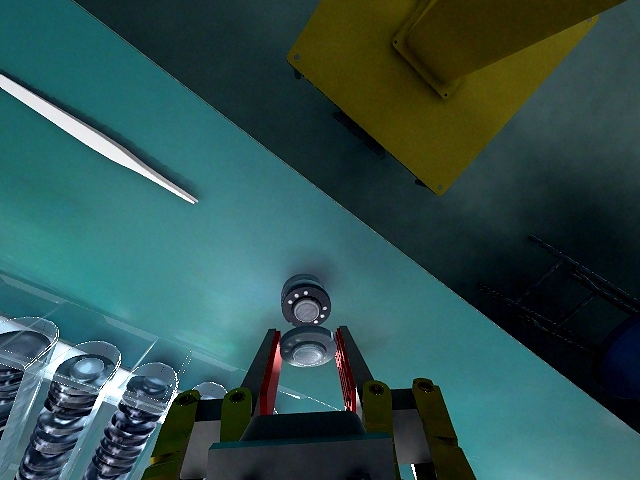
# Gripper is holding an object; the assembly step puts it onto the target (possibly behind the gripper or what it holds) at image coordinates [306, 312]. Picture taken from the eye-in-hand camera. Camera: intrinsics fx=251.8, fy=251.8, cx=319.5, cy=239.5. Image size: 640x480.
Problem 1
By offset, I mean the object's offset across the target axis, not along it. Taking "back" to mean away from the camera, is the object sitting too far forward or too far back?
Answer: too far back
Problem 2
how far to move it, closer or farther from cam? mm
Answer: closer, 7 mm
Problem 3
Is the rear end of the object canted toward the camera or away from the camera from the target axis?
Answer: Away
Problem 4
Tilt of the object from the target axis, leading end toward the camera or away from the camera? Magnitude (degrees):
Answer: Toward, 14 deg
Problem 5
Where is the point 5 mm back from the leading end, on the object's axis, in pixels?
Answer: (308, 350)
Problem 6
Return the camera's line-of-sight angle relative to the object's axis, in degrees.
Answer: 55 deg
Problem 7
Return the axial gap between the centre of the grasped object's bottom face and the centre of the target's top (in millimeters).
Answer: 23 mm
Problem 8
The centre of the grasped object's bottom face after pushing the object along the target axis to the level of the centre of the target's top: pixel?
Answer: (307, 320)
